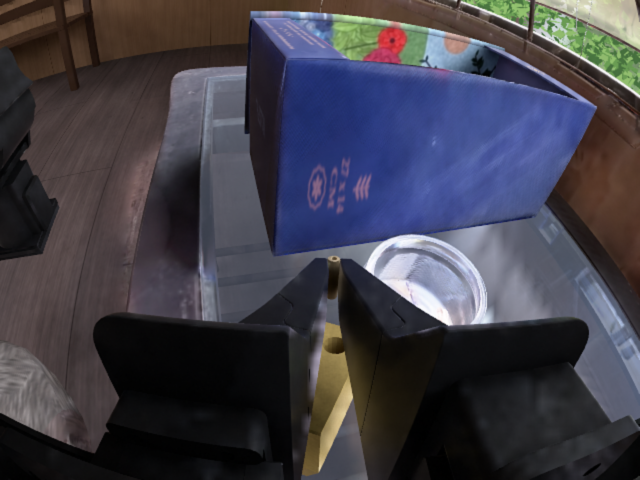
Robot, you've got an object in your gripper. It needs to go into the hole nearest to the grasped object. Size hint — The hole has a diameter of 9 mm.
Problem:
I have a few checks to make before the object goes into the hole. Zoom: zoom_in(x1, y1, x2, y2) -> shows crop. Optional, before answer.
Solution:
zoom_in(270, 250, 410, 390)
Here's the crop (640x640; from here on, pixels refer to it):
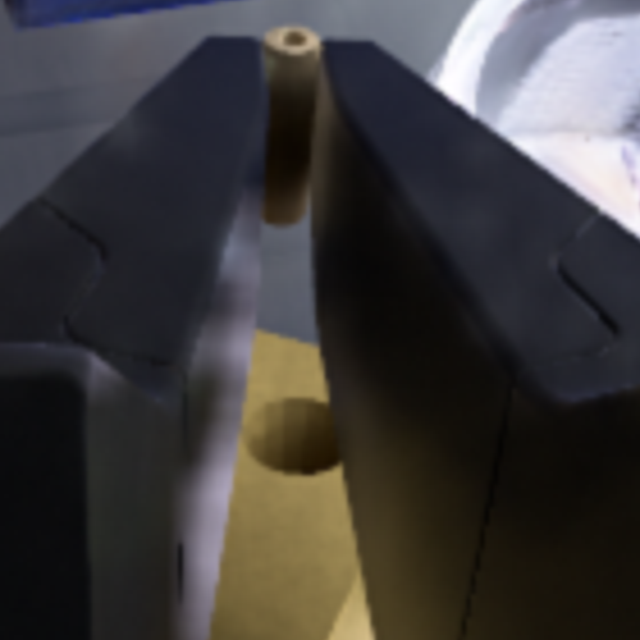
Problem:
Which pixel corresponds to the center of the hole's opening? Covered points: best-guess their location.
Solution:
(298, 435)
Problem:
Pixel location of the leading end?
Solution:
(280, 212)
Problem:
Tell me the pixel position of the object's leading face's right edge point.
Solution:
(307, 214)
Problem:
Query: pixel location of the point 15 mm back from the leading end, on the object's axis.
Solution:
(292, 45)
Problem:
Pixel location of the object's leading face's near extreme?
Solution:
(279, 229)
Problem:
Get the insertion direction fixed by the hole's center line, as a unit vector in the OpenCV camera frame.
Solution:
[-0.02, 0.90, 0.45]
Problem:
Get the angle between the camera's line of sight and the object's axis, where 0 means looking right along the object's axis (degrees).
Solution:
53 degrees
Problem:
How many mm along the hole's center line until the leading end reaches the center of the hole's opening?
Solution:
18.2 mm
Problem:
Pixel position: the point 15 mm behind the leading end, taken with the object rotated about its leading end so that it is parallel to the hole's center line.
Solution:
(289, 43)
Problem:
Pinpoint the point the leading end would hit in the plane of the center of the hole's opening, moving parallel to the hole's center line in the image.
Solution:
(271, 386)
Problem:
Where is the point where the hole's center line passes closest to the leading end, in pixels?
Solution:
(311, 260)
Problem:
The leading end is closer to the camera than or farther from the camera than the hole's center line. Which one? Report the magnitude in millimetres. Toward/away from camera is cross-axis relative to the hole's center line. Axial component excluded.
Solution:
Farther, 5.7 mm
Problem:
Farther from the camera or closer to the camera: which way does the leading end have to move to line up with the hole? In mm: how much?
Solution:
Closer, 5.7 mm
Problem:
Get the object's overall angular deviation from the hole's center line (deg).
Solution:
1 degree
